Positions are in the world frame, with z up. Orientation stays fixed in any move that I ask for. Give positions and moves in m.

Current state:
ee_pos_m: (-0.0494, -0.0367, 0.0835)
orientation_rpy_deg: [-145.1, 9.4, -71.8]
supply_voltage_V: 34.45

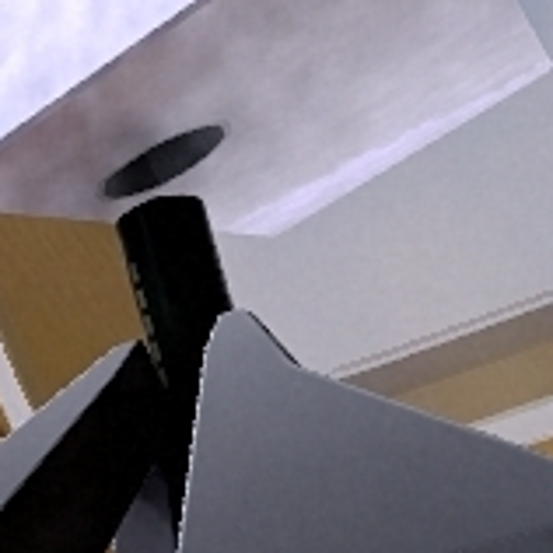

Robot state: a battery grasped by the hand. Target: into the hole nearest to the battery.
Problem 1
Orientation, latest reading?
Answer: [-145.1, 9.4, -71.8]
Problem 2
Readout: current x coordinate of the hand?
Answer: -0.0494 m
